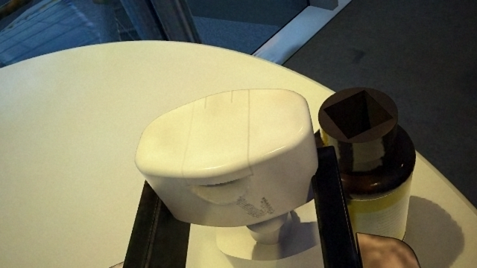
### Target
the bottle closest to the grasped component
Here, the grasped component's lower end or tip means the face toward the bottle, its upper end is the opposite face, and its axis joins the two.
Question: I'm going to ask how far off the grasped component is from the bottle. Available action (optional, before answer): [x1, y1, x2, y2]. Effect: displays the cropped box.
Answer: [110, 8, 370, 268]
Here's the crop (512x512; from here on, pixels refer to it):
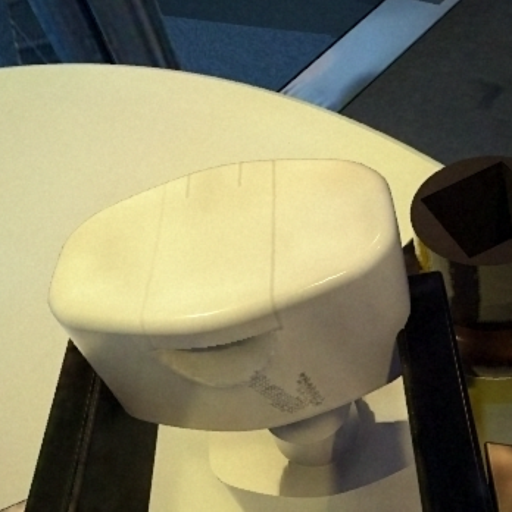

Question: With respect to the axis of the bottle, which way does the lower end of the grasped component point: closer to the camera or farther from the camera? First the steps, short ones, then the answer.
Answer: If it were straight, the grasped component would be seen about 37° from end-on
It's seen about 41° from end-on
Its upper end leans 41 - 37 = 4° farther from the camera, so its lower end points closer to the camera
So: closer

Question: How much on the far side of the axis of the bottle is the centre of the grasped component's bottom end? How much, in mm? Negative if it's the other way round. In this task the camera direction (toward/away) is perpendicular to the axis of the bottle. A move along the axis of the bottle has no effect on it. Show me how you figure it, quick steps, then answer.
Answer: Lower end at (261, 342), bottle at (304, 400)
Gap along the axis ≈ 35.5 mm
Pushed straight on, it lands at (310, 448)
Its miss has a component of 45.6 px closer to the camera
Scale that way ≈ 4.69 px/mm
Offset = 45.6 / 4.69 = 9.7 mm
So: -9.7

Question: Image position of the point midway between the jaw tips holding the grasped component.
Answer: (263, 335)

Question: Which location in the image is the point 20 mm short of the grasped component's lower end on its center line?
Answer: (219, 250)

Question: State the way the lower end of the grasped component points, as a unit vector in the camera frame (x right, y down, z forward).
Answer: [0.28, 0.70, 0.66]

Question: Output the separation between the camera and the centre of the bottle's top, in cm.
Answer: 14.5 cm

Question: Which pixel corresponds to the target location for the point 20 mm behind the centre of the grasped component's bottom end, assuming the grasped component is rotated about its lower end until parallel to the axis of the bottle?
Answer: (221, 258)

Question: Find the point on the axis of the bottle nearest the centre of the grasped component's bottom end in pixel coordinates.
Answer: (257, 291)

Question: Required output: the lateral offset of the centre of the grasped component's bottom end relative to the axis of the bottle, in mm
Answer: 10.1 mm
